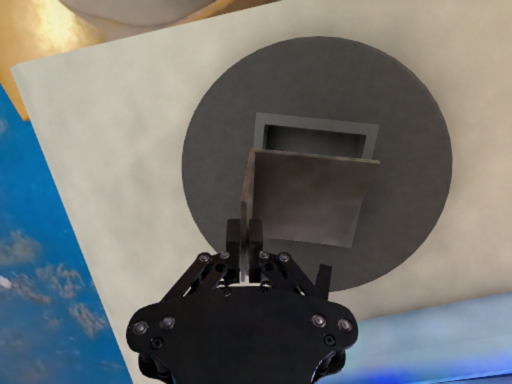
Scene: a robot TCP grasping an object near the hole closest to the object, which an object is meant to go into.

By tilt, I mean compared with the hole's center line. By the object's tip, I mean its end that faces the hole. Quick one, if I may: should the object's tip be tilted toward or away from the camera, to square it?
Away
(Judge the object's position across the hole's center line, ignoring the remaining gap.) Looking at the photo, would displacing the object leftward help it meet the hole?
No
